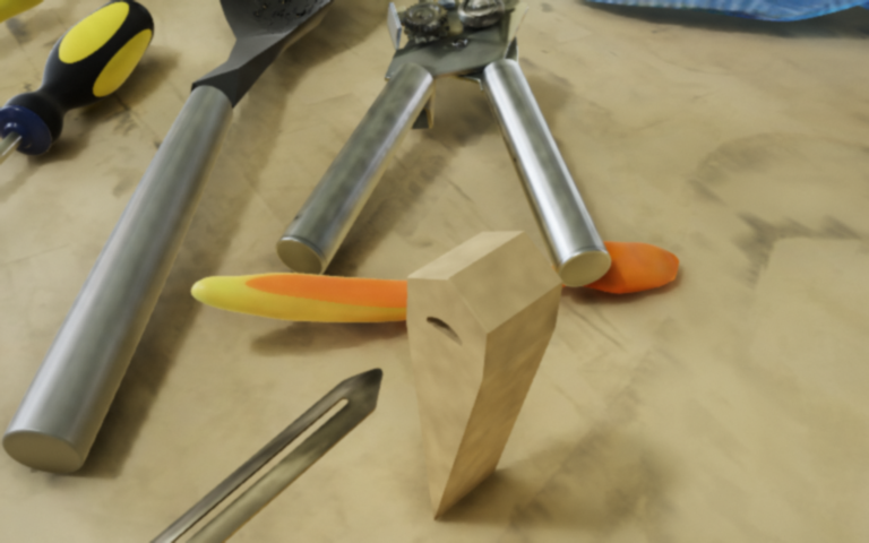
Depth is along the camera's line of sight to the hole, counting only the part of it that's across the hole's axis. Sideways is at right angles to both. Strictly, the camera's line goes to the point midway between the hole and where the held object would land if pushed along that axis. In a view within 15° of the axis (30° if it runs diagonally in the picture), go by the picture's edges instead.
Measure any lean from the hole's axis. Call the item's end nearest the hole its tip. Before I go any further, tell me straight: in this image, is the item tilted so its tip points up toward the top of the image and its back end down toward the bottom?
Yes
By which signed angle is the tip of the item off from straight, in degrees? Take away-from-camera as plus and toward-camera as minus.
-9.7°
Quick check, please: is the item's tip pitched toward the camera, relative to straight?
Yes
